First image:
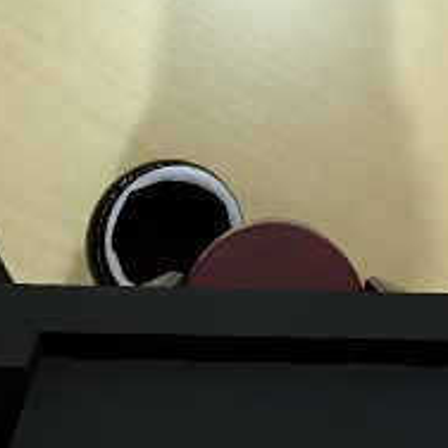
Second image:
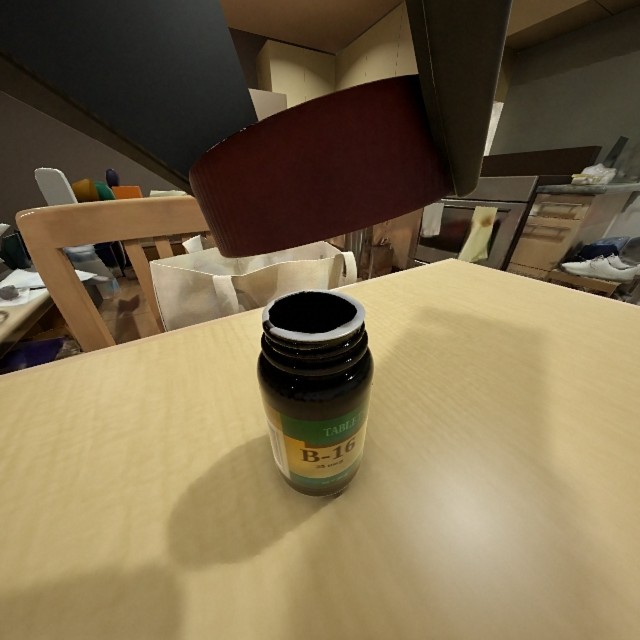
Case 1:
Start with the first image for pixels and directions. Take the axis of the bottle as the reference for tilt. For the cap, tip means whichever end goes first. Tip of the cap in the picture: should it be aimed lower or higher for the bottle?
lower

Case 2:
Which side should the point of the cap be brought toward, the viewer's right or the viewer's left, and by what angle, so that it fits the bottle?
The viewer's left, 13°

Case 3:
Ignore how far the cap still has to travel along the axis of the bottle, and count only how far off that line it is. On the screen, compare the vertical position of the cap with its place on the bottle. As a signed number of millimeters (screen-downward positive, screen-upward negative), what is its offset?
+17.5 mm

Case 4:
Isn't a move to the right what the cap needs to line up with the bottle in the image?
No
